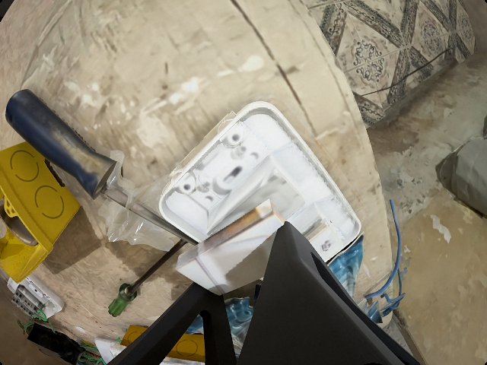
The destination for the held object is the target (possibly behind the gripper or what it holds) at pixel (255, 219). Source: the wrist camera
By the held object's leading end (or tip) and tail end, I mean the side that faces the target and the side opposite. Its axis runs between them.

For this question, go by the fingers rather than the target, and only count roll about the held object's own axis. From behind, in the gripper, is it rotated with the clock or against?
with
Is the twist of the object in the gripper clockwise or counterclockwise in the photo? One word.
clockwise
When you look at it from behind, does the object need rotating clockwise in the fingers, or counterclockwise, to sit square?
counterclockwise
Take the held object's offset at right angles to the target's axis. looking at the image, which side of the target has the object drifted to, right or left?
left
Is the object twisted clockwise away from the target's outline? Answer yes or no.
Yes
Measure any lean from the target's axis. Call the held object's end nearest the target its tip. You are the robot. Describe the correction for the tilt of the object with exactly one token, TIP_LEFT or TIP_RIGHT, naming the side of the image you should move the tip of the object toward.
TIP_LEFT
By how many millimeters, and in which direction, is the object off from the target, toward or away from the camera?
1 mm away from the camera
